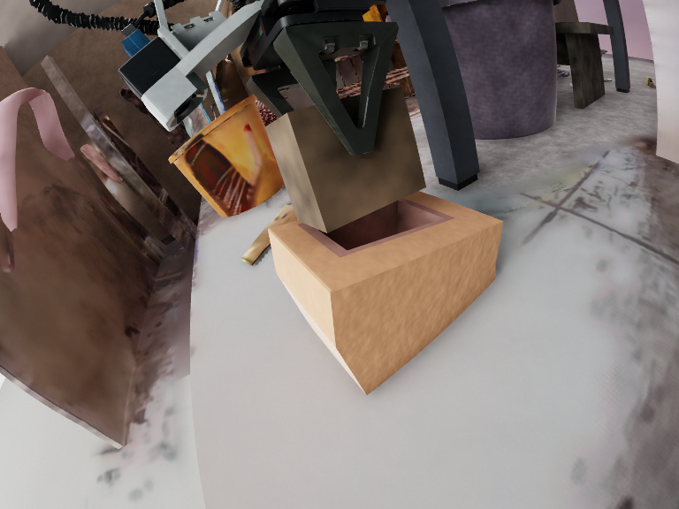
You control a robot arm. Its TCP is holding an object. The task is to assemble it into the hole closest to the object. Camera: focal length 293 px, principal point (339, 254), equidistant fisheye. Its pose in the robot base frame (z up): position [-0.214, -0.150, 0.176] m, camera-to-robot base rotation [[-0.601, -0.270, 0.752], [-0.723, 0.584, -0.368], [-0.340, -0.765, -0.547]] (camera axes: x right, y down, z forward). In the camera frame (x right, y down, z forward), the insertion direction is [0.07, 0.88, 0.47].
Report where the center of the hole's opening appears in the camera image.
(377, 220)
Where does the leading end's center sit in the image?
(361, 203)
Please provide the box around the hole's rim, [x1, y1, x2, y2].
[309, 200, 443, 250]
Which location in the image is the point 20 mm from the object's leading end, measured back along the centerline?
(353, 176)
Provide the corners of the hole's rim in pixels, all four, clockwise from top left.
(309, 223), (398, 200), (443, 218), (347, 250)
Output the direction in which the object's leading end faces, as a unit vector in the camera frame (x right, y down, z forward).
[0.28, 0.87, 0.41]
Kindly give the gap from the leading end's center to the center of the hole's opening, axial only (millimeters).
11
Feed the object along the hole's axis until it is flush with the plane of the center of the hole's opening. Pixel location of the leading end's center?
(361, 217)
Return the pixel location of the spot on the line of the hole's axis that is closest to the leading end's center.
(377, 206)
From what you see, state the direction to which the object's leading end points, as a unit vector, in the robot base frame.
[-0.10, 0.15, -0.98]
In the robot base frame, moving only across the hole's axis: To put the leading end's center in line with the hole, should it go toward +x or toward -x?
-x
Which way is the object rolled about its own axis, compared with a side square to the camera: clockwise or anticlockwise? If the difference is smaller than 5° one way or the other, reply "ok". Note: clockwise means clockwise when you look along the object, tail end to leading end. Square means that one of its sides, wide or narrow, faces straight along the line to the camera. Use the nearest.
Anticlockwise
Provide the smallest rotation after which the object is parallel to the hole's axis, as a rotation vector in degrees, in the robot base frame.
[8, -10, -2]
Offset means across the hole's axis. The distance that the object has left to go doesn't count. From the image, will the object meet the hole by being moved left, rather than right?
No
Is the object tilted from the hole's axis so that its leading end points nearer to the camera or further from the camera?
Nearer
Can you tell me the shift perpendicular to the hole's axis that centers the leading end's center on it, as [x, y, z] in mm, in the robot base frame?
[-12.1, -3.7, -2.1]
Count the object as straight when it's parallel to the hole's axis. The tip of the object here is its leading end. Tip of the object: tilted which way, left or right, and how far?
13° to the right
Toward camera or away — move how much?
6 mm toward the camera.
